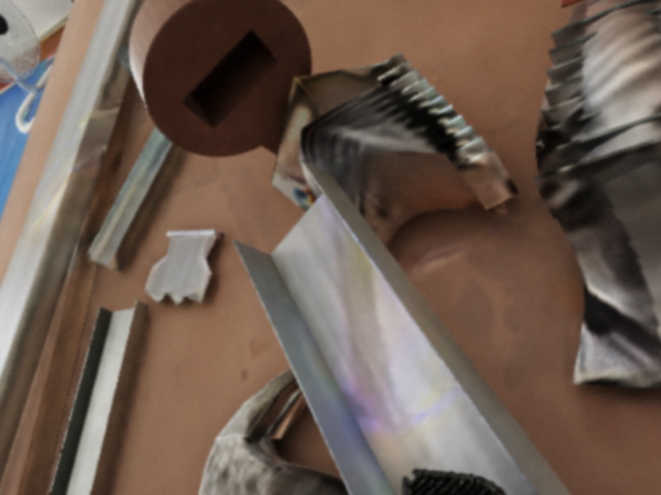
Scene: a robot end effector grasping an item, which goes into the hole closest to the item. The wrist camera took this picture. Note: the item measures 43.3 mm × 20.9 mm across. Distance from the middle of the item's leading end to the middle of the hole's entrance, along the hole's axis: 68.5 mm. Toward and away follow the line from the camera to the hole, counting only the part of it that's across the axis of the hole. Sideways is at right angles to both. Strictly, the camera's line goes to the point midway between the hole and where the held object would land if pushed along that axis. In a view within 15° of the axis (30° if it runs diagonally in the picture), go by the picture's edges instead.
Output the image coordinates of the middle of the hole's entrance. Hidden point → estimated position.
(231, 81)
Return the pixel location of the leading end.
(283, 209)
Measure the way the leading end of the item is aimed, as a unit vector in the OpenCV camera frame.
[-0.34, -0.64, 0.69]
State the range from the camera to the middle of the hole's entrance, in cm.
27.4 cm
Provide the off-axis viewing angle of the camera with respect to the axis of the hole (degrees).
31
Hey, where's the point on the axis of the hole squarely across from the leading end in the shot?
(284, 163)
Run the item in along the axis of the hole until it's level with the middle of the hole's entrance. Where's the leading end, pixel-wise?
(233, 124)
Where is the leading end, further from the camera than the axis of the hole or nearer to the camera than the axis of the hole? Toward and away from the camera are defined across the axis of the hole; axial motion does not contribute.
further
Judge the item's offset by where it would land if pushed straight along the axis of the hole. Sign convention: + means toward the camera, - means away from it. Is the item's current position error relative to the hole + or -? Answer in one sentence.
The error is -.
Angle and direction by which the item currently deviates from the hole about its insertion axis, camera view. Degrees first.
10° counterclockwise
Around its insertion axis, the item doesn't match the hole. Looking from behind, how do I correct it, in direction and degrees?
Clockwise by 10°
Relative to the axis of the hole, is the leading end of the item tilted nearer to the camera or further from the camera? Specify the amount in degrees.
2° further
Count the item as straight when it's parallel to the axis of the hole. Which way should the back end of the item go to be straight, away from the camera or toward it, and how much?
Away from the camera, 2 degrees.
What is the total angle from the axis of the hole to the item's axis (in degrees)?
2
